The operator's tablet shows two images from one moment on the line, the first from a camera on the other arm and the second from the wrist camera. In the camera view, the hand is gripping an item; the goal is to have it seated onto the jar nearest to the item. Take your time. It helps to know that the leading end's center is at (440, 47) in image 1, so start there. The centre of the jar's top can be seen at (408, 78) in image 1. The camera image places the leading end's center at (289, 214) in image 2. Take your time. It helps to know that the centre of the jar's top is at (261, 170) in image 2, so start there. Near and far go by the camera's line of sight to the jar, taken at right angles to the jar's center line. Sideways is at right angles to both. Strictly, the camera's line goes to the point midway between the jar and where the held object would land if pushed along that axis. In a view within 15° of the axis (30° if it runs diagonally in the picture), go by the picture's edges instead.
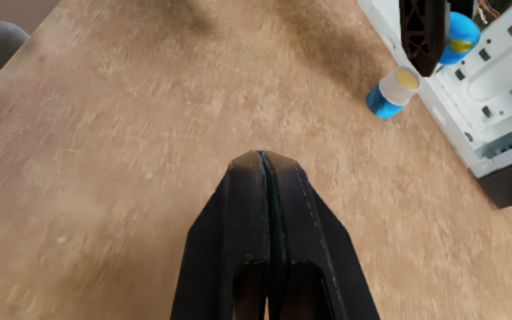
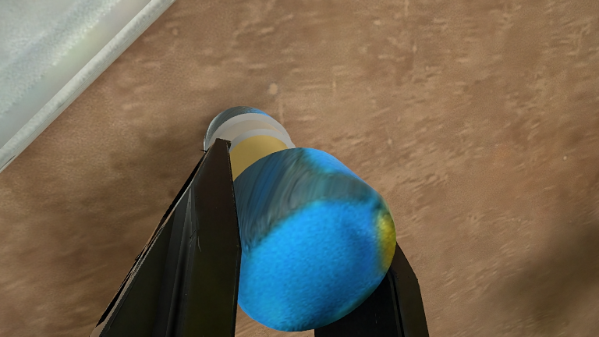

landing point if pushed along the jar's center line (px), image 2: (259, 169)
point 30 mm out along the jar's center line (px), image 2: (286, 207)
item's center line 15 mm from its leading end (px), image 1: (455, 32)
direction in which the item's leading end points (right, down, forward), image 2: [-0.37, -0.40, 0.84]

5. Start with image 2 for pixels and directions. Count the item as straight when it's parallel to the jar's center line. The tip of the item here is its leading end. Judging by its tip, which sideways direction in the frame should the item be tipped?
Right

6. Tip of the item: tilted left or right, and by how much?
Left by 4.0°
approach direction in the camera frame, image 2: [-0.31, -0.29, 0.91]
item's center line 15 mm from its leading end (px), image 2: (316, 254)
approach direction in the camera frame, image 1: [-0.27, 0.42, 0.87]
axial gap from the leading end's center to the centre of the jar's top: 34.5 mm
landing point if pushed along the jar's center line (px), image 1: (408, 78)

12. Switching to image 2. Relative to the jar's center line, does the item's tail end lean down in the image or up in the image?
down

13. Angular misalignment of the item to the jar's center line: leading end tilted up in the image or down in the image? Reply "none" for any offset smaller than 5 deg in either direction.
up
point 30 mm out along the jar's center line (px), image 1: (435, 52)
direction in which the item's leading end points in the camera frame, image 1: [-0.13, 0.41, 0.90]
